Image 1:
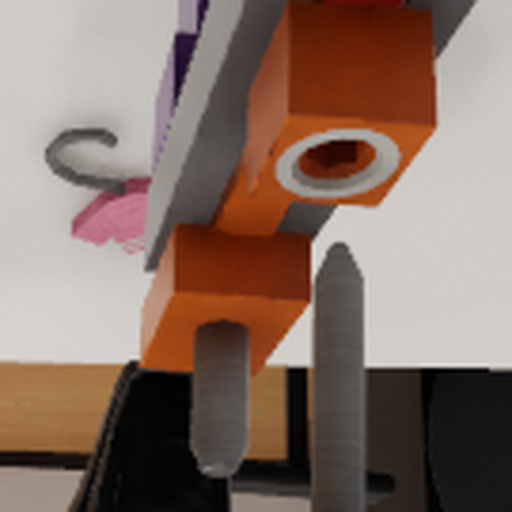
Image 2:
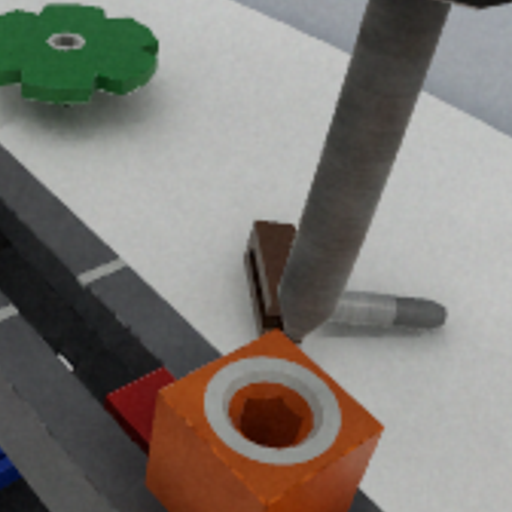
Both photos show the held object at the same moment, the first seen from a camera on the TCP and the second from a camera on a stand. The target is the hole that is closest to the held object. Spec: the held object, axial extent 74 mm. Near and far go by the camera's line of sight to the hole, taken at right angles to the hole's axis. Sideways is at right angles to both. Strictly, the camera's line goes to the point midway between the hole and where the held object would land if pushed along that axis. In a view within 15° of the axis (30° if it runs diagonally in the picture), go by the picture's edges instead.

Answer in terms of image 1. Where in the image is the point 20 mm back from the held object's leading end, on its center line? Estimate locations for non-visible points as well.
x=338, y=395
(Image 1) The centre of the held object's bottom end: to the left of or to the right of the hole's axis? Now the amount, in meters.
0.0001 m right
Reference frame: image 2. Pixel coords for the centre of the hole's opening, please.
x=272, y=408
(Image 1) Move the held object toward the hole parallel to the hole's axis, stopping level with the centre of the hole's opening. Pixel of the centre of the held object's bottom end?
x=337, y=165
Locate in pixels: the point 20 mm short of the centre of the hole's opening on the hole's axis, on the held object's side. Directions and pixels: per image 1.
x=339, y=305
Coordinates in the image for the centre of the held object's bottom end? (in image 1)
x=338, y=243
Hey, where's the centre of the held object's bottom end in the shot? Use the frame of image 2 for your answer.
x=295, y=332
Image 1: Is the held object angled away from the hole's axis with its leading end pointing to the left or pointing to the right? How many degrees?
1° right
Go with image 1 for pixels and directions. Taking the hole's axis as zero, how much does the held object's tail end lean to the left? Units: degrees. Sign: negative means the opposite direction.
1
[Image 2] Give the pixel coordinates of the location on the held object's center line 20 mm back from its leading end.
x=352, y=172
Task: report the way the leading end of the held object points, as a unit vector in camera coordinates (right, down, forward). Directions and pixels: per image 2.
[-0.12, 0.65, 0.75]
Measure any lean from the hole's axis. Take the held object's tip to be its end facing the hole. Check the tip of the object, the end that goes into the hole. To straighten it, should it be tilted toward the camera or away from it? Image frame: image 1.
Away from it
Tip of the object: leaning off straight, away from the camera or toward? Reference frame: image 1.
Toward
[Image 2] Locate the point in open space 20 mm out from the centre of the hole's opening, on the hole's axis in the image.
x=312, y=266
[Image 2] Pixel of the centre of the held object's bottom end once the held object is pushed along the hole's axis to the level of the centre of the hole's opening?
x=273, y=408
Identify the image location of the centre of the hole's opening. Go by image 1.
x=336, y=165
